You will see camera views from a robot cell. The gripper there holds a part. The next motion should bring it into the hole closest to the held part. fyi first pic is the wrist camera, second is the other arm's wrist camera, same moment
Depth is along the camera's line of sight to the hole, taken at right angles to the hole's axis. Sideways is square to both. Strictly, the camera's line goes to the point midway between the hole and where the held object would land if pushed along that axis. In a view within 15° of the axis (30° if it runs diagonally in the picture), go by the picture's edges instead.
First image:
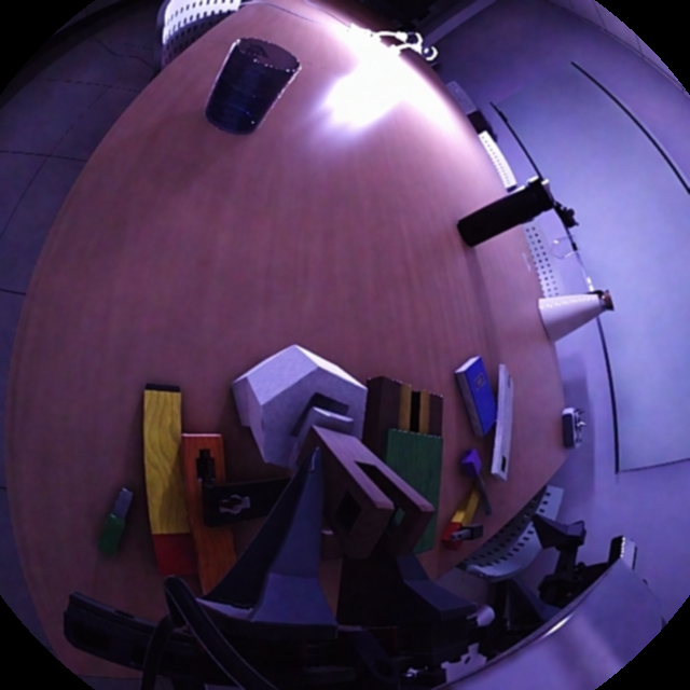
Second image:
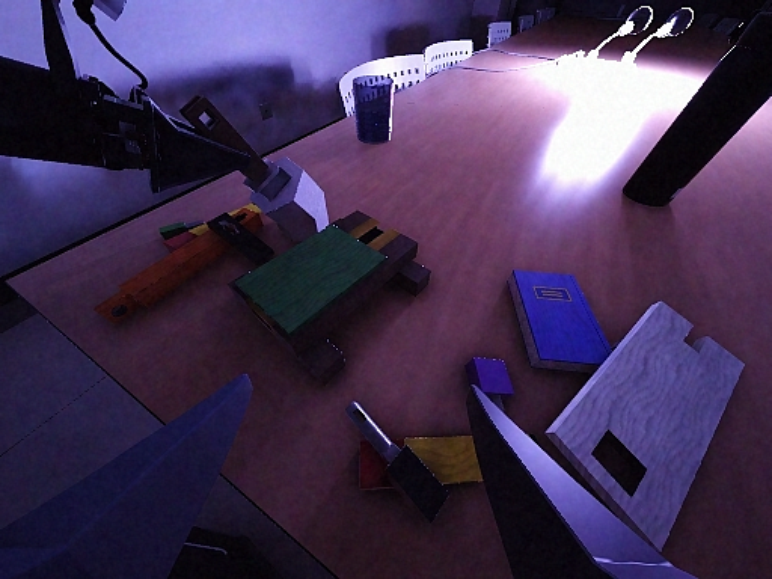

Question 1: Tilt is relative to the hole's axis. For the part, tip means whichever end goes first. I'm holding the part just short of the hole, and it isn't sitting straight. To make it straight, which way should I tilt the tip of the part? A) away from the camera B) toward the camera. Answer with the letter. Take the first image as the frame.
B

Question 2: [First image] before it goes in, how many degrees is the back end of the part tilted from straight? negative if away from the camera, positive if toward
+13°

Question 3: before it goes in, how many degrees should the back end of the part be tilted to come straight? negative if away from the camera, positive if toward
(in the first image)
-13°

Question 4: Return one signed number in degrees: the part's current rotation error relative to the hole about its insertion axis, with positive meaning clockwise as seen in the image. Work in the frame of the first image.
-5

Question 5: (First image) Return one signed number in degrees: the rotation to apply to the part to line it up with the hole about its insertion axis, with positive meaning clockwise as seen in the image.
5

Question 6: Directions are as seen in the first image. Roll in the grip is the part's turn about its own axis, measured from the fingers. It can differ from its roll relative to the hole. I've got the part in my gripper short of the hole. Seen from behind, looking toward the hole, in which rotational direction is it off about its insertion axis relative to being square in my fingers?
Counter-clockwise

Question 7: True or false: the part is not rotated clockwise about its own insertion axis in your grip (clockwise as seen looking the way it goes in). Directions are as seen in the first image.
True

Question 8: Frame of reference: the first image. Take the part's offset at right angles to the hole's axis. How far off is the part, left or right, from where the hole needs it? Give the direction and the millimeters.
4.3 mm left

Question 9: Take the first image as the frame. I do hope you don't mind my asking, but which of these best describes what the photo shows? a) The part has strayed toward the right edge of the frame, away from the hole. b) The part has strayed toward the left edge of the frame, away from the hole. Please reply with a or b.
b
